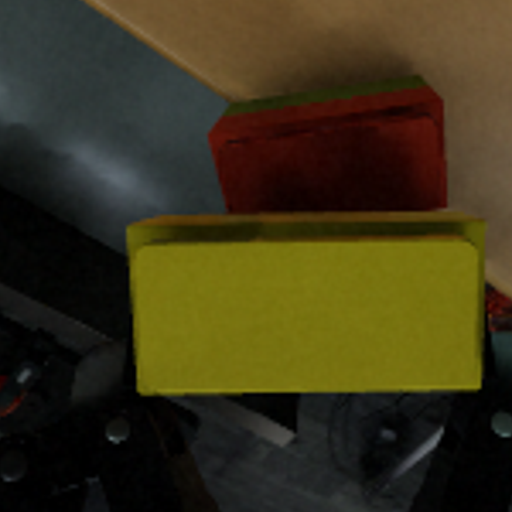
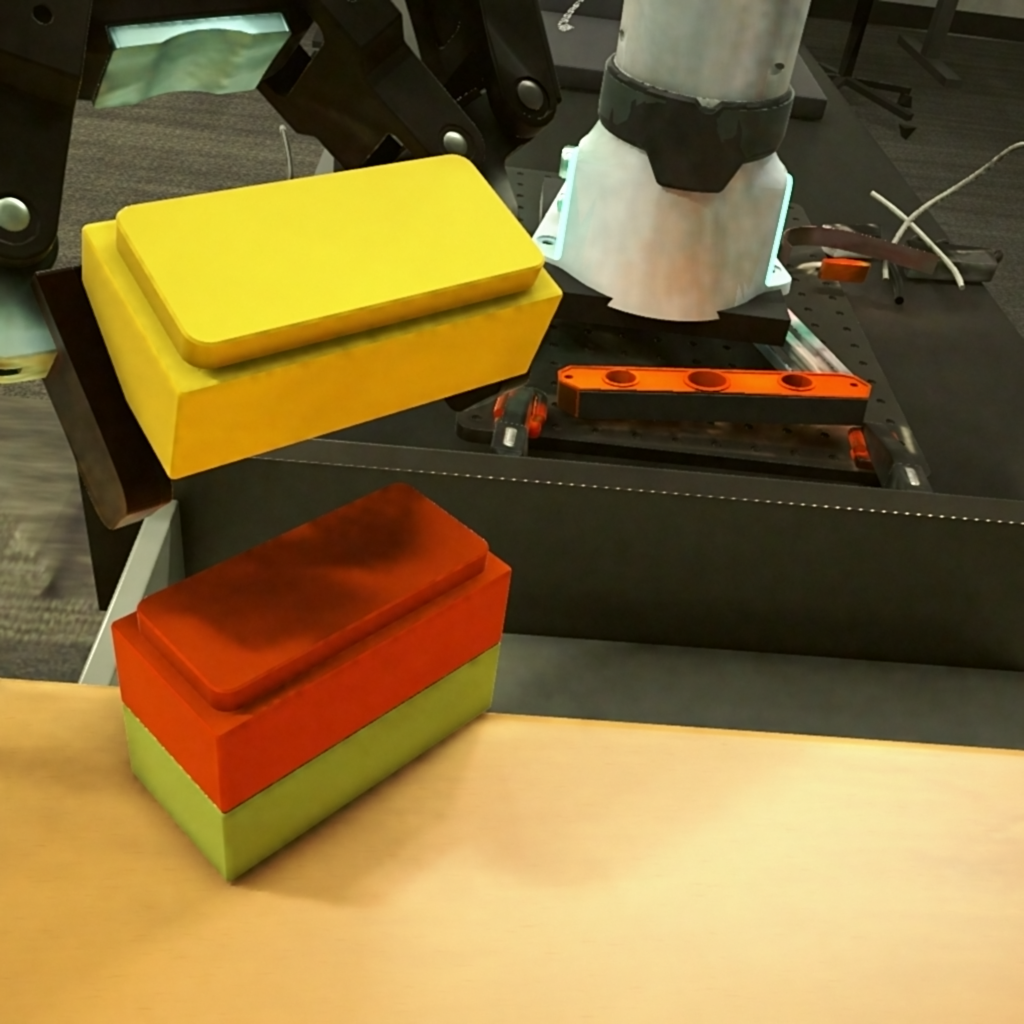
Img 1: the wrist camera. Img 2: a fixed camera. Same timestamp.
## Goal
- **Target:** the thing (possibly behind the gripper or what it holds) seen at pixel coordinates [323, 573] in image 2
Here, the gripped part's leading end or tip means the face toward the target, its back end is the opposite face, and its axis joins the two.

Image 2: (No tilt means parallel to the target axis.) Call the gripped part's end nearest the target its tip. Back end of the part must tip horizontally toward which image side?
Left
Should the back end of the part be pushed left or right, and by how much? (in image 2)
Left, 9°
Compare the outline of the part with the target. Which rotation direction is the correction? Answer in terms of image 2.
Counterclockwise
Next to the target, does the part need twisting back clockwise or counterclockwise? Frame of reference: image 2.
counterclockwise
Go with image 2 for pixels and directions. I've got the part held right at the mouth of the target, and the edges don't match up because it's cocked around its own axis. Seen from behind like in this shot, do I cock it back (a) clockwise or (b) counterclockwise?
b
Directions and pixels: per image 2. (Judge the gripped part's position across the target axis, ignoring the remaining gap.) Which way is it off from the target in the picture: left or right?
Left
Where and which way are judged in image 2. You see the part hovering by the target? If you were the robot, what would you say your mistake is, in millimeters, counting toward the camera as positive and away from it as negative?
-11.6 mm
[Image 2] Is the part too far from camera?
Yes
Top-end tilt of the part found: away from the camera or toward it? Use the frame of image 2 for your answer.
The top end is tilted 17° toward the camera.
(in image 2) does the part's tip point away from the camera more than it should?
yes
